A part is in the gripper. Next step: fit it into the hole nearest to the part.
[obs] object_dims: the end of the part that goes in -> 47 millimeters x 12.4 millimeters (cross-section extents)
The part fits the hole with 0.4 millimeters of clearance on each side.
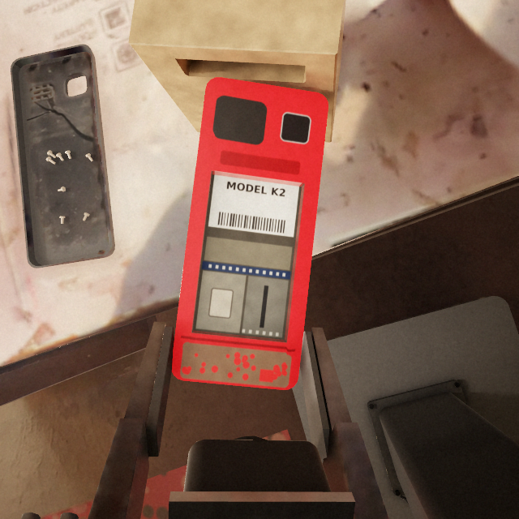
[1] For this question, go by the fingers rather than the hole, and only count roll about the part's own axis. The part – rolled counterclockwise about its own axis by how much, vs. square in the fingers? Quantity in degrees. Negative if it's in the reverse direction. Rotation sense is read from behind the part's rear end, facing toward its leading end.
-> -0.7
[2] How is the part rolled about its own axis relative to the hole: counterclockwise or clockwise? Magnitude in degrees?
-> 13.7 degrees clockwise
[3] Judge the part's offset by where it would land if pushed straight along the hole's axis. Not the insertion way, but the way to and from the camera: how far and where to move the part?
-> 8.3 mm closer to the camera
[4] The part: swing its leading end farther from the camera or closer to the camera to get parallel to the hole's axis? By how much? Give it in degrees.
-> 0.7 degrees farther
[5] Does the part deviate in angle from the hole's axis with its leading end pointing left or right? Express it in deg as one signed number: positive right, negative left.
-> -0.6
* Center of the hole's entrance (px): (241, 71)
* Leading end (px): (267, 91)
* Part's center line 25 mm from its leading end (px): (260, 154)
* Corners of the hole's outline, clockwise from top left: (175, 58), (305, 65), (306, 83), (185, 75)
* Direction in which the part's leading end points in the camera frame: [0.12, -0.99, 0.05]
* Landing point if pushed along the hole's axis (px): (268, 85)
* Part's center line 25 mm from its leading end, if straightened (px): (259, 153)
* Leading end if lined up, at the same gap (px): (241, 77)
